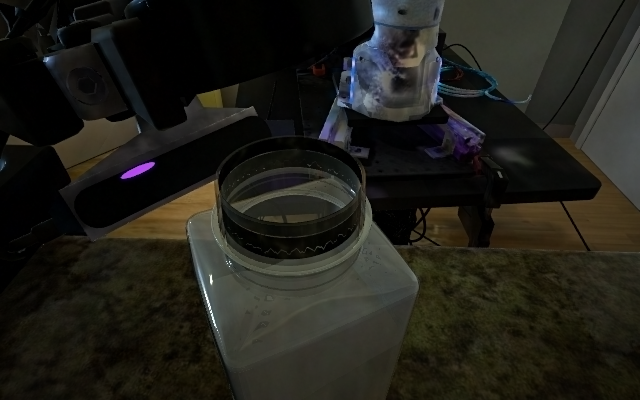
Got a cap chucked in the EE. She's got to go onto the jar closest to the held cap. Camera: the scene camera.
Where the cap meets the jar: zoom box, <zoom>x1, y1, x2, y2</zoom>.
<zoom>100, 0, 460, 360</zoom>
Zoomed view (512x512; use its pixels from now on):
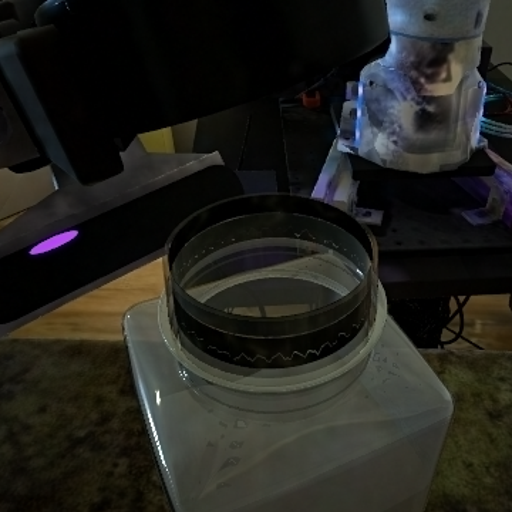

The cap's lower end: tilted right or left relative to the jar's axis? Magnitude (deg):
16° right

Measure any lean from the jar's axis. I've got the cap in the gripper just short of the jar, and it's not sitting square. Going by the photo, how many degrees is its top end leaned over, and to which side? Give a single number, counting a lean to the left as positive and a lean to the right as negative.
16°
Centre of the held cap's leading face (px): (240, 80)
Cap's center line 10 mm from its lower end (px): (220, 21)
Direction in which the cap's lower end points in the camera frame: [0.29, 0.83, 0.48]
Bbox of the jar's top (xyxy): [162, 192, 379, 322]
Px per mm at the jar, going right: 4.4
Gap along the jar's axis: 37.2 mm

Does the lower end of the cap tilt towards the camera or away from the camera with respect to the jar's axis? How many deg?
12° towards

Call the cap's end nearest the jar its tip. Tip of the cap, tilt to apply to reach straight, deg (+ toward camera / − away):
-12°
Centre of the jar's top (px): (271, 246)
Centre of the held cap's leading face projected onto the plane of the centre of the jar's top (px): (253, 247)
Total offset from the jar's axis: 4.1 mm
